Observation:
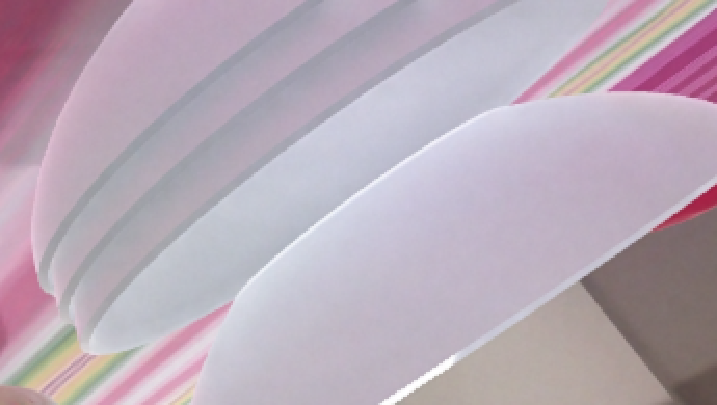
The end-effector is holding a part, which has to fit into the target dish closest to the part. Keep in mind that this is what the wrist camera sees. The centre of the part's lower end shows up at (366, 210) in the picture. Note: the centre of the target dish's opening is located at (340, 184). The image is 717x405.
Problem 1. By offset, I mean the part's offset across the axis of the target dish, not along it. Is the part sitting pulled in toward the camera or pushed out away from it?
Pulled in toward the camera, 4.3 mm.

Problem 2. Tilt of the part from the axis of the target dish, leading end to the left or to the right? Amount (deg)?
left, 1°

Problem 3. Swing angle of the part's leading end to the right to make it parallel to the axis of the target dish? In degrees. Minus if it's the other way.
1

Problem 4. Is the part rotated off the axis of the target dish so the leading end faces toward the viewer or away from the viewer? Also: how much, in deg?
toward, 1°
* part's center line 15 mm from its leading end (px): (438, 310)
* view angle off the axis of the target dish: 81°
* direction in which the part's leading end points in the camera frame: [-0.56, -0.82, 0.11]
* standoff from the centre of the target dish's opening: 5.2 mm
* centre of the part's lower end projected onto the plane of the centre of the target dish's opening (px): (342, 176)
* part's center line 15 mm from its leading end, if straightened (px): (436, 311)
